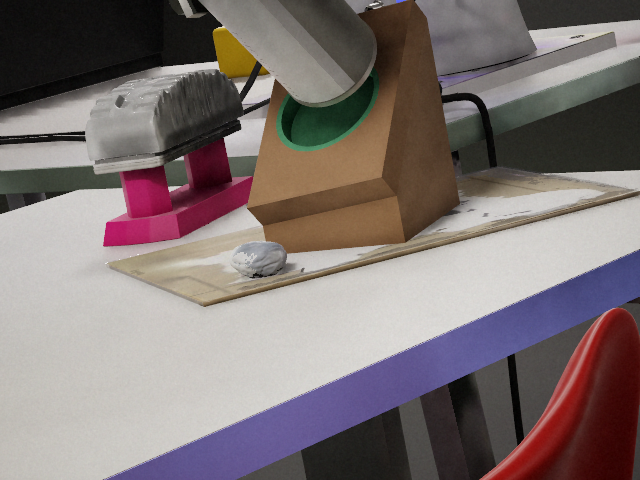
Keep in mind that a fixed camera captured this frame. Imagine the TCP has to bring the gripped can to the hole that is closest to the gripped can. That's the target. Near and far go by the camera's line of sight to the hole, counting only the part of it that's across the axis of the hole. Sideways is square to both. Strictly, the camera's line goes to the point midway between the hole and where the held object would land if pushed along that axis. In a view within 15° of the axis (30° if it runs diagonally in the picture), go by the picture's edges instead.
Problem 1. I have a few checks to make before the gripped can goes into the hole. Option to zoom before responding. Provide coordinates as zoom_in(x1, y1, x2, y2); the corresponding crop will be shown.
zoom_in(270, 0, 510, 240)
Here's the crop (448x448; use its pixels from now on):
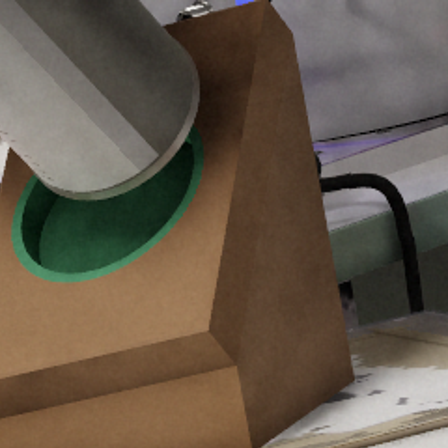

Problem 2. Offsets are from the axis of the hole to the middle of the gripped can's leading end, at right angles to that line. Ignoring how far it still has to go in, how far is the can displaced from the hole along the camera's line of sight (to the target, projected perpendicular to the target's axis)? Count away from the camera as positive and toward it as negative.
+10.5 mm

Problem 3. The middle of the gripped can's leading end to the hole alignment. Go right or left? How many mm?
18.3 mm left

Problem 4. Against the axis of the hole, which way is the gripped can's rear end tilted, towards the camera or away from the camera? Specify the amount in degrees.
10 degrees towards
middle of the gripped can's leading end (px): (112, 114)
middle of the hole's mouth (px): (106, 193)
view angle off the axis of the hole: 51 degrees
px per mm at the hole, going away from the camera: 1.8
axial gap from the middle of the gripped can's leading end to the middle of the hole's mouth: 16.7 mm
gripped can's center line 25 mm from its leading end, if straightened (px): (75, 68)
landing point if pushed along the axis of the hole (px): (136, 144)
